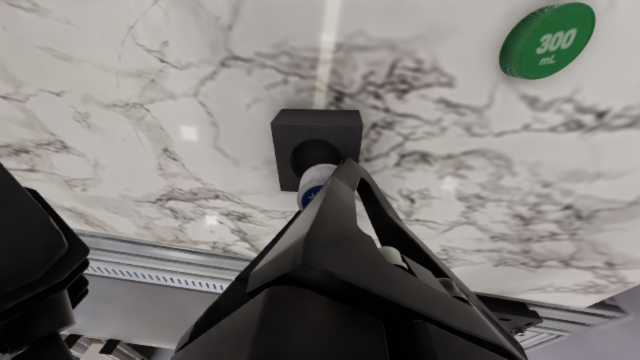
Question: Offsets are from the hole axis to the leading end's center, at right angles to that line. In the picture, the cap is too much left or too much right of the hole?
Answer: Too much right
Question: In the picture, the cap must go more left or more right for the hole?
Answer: More left
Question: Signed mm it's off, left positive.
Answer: -7.8 mm
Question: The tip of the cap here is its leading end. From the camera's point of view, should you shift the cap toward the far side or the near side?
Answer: The near side
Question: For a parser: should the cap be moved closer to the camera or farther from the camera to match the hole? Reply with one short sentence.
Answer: It should be moved closer to the camera.
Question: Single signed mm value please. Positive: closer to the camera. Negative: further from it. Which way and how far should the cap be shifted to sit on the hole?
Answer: 7.7
